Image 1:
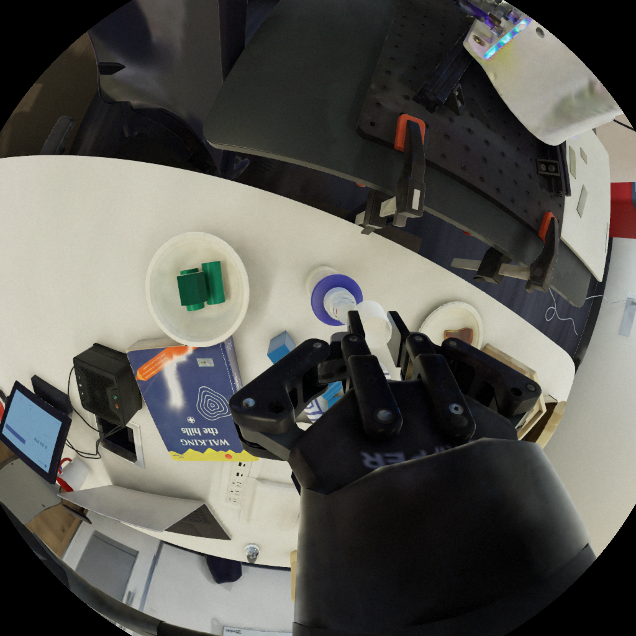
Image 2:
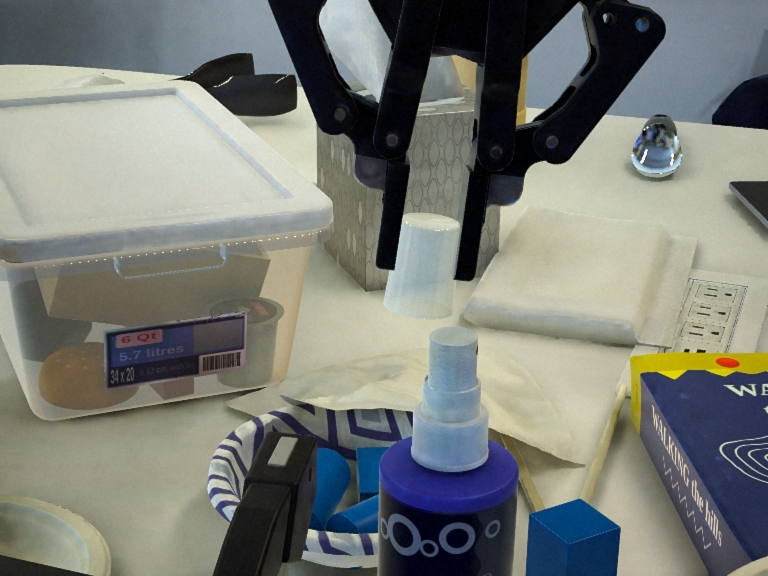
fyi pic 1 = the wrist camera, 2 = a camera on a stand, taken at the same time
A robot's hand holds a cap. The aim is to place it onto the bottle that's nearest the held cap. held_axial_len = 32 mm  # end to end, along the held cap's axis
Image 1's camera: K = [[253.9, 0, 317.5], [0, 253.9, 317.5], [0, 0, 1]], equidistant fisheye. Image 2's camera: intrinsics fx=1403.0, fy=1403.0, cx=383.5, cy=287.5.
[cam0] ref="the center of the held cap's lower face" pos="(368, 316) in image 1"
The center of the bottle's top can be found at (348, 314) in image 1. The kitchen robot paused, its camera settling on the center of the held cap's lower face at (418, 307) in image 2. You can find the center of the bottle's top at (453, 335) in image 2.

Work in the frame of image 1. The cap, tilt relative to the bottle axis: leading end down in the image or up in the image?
Up
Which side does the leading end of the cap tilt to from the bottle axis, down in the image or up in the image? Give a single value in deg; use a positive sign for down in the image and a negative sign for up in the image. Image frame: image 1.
-4.6
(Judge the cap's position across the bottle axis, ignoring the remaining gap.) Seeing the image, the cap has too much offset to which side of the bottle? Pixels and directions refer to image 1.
The right
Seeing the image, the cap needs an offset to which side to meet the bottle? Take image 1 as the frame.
The left
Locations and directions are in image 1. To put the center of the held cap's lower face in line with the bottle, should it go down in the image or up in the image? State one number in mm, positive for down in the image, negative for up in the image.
+1
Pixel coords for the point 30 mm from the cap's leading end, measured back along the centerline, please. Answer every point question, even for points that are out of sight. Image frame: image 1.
(375, 332)
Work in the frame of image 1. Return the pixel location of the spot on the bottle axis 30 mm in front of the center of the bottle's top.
(357, 325)
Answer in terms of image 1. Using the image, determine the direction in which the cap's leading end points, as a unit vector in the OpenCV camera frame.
[0.03, -0.34, 0.94]
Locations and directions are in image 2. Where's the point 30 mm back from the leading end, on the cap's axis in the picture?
(430, 225)
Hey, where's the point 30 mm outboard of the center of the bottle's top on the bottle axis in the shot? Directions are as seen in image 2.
(456, 255)
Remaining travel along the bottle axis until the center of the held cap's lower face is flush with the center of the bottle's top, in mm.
11 mm
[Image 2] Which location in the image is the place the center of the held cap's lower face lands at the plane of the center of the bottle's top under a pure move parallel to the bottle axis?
(417, 335)
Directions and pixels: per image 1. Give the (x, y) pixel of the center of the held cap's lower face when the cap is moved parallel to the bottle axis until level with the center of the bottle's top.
(364, 312)
